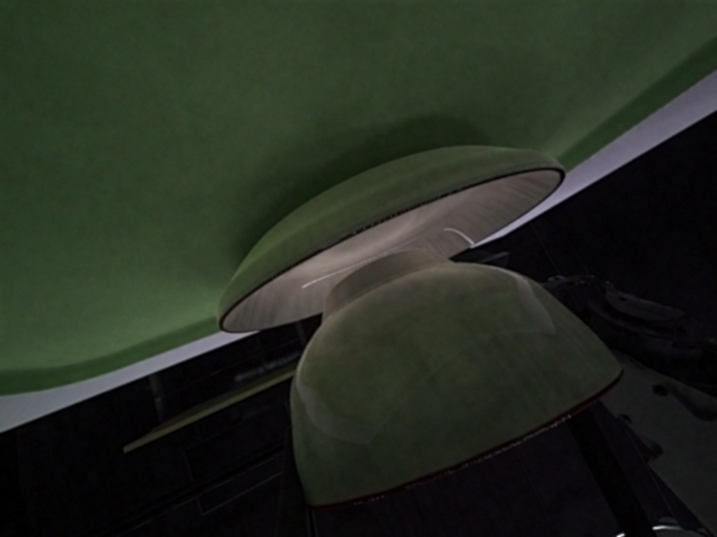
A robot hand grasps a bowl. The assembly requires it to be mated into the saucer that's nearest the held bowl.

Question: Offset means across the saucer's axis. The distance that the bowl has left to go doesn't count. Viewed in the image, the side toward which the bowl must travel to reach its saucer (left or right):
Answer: Right

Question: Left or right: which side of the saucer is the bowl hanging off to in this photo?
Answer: left

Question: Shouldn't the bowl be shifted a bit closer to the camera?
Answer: No

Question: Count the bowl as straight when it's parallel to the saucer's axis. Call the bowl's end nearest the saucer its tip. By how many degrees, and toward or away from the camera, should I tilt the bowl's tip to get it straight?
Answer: 14 degrees, toward the camera.

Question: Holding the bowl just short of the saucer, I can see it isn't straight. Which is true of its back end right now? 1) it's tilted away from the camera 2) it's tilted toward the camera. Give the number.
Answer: 2
